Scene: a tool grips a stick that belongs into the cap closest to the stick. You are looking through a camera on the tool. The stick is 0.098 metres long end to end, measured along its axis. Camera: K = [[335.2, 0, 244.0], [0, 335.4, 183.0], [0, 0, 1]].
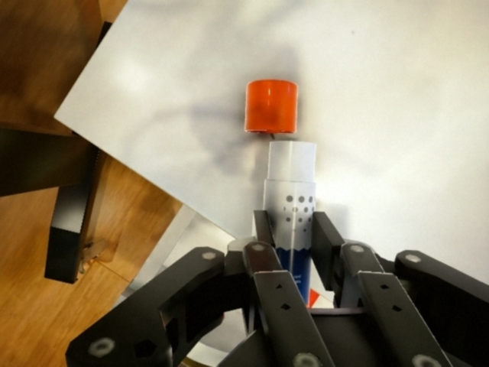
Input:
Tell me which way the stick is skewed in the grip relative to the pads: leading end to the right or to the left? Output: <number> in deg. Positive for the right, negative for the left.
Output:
1

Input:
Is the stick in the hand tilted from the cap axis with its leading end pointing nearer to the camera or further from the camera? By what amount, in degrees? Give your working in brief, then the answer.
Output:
If it were straight, the stick would be seen about 89° from end-on
It's seen about 85° from end-on
Its rear end leans 89 - 85 = 4° nearer to the camera, so its leading end points further from the camera
=> 4° further

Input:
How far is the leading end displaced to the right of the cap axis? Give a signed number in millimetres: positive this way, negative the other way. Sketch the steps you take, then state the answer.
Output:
Leading end at (292, 143), cap at (270, 131)
Gap along the axis ≈ 5.7 mm
Pushed straight in, it lands at (293, 132)
Its miss has a component of 23.2 px to the right
Scale that way ≈ 1.93 px/mm
Offset = 23.2 / 1.93 = 12.0 mm
=> 12.0

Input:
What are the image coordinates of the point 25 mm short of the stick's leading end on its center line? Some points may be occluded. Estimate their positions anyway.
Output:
(289, 191)

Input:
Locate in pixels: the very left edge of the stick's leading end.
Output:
(269, 142)

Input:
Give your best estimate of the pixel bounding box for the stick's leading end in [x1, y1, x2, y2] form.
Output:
[270, 140, 316, 145]

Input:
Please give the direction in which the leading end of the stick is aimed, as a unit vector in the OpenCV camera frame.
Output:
[0.06, -1.00, -0.03]

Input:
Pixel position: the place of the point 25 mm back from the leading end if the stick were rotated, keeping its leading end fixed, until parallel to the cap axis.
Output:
(290, 191)
